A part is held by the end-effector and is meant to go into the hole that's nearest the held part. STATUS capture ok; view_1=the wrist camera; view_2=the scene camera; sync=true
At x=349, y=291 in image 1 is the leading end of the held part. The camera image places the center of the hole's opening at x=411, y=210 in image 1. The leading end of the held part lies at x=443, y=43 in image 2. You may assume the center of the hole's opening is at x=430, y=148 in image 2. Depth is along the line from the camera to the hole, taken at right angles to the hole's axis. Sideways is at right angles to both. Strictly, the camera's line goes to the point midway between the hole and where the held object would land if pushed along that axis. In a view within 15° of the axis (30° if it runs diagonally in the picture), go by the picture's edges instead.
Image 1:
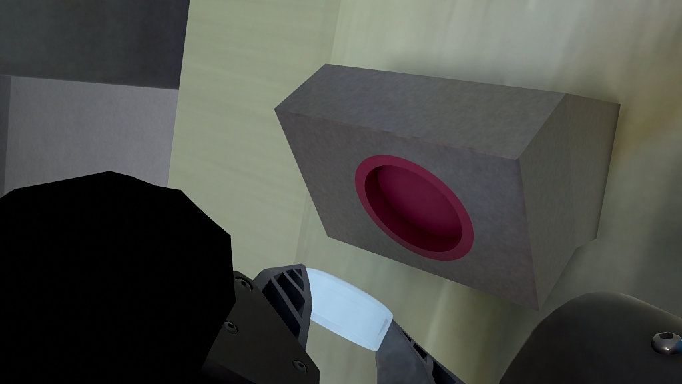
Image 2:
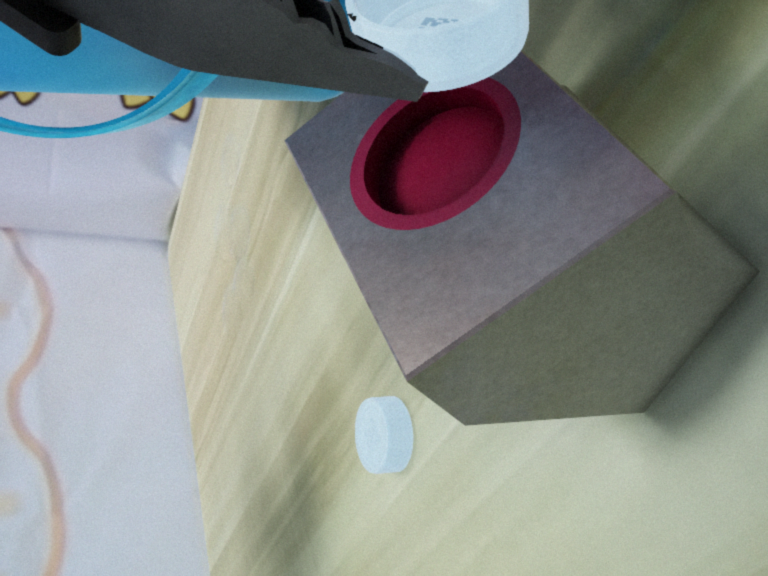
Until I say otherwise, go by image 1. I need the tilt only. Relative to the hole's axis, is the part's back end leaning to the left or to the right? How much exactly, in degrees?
11.5° right
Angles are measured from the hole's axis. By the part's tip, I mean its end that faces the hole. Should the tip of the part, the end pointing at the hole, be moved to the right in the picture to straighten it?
Yes
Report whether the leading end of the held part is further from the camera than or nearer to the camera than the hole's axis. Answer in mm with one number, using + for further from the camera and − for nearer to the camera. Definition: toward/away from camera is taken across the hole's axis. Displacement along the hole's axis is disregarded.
16.3
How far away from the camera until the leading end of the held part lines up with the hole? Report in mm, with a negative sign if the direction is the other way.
-16.3
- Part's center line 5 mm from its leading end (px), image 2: x=439, y=19
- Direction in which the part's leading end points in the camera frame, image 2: [0.20, 0.62, 0.76]
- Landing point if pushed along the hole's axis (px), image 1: x=397, y=232
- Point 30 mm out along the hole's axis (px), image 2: x=365, y=58
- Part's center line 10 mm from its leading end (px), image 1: x=334, y=319
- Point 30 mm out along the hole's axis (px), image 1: x=357, y=276
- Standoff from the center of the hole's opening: 28.0 mm
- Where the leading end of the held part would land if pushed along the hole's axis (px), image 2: x=496, y=134
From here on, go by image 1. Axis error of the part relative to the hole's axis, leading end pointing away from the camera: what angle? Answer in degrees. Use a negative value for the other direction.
-15.4
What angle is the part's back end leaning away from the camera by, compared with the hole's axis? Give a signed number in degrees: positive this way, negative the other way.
15.4
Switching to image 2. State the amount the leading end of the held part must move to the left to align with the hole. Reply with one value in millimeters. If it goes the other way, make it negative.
14.1
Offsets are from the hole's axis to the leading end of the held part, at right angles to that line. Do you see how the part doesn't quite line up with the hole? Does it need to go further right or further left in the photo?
It needs to go further left.
